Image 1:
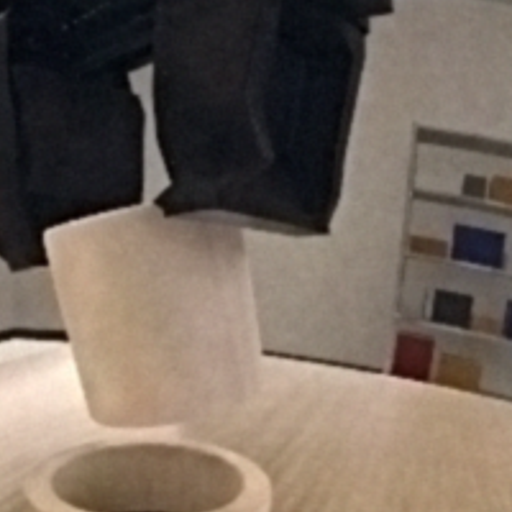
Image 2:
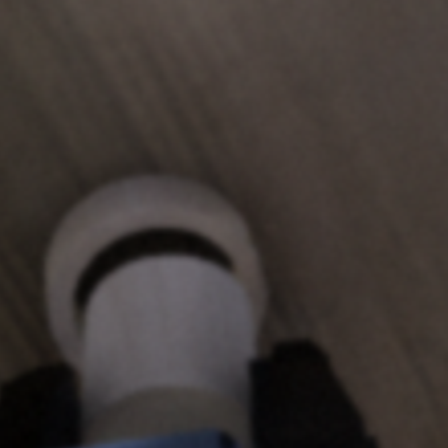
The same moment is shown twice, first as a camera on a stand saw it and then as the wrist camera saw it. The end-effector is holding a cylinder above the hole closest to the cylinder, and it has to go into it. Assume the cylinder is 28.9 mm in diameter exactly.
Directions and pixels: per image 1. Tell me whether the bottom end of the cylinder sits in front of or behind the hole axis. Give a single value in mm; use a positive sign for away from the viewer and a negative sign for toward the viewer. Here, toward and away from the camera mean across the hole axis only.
2.9

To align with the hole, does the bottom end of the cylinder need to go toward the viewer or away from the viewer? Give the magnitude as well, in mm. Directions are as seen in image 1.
toward, 2.9 mm

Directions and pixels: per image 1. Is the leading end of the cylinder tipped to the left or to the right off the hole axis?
right

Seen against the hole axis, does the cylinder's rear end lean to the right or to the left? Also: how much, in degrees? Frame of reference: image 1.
left, 14°

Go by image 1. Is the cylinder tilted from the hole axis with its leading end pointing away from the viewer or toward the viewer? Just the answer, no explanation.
away

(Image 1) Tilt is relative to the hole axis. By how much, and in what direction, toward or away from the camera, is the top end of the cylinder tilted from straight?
4° toward the camera

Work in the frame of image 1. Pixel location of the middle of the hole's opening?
(147, 474)

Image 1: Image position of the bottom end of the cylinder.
(176, 392)

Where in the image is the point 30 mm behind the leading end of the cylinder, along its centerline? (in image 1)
(138, 208)

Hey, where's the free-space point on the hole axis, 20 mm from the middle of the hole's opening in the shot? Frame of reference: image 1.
(151, 354)

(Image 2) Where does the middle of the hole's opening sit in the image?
(159, 305)

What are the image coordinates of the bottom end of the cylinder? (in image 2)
(169, 316)

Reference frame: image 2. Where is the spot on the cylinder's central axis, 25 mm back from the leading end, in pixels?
(172, 423)

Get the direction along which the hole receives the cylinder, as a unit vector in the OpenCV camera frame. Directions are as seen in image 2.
[-0.23, -0.43, 0.87]

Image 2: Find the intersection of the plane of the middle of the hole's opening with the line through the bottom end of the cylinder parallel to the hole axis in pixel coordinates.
(161, 281)

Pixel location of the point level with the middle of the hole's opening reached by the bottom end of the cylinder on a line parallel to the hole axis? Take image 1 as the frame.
(173, 468)

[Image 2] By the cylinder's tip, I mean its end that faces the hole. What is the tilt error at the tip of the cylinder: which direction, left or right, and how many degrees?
Right, 8°

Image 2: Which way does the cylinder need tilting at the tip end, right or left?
Left
